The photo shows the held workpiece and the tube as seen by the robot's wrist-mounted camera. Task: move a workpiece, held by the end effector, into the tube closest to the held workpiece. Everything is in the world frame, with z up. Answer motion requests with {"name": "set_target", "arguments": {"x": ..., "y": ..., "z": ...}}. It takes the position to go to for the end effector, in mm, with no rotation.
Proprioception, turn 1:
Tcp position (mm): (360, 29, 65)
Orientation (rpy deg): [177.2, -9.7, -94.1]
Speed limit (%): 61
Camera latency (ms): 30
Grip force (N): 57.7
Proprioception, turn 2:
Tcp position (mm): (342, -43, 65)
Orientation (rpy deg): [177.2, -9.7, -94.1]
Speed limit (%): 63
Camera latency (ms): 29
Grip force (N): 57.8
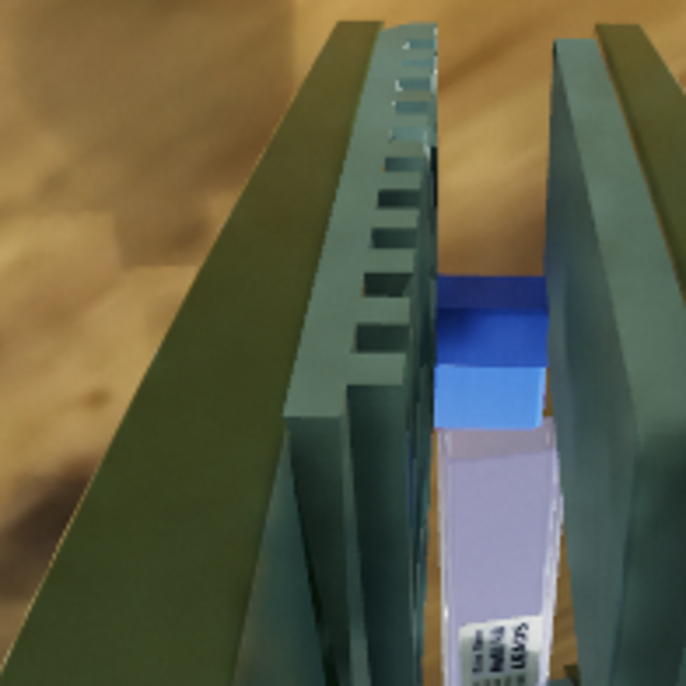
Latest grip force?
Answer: 57.8 N
